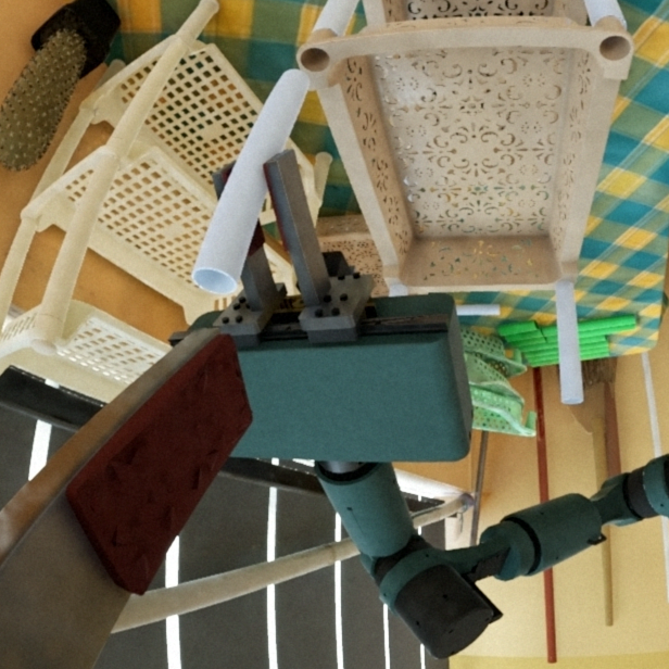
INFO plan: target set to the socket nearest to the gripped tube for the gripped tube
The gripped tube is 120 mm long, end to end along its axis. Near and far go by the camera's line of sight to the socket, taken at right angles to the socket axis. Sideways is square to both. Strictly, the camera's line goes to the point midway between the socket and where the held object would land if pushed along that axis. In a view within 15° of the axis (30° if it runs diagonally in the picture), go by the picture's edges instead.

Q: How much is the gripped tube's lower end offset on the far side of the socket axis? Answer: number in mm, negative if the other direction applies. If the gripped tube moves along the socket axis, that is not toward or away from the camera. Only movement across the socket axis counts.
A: 4

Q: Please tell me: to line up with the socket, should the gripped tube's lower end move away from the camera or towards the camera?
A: Towards

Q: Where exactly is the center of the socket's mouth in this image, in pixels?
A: [315, 59]

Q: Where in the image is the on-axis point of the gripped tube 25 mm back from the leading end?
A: [280, 110]

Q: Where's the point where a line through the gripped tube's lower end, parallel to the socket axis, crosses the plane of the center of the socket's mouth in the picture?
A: [303, 62]

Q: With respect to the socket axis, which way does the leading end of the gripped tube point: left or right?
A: Right

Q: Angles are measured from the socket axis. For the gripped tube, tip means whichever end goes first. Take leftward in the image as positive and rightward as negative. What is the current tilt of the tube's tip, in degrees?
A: -3°

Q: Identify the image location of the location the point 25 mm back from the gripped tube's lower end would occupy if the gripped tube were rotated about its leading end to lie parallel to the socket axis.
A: [282, 112]

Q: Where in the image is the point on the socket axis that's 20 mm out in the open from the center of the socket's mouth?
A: [305, 82]

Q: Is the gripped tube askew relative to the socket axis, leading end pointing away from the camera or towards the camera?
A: Away

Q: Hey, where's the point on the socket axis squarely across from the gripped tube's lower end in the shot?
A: [307, 77]

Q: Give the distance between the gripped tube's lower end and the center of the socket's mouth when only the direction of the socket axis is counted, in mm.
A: 16

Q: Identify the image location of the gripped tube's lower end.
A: [295, 80]
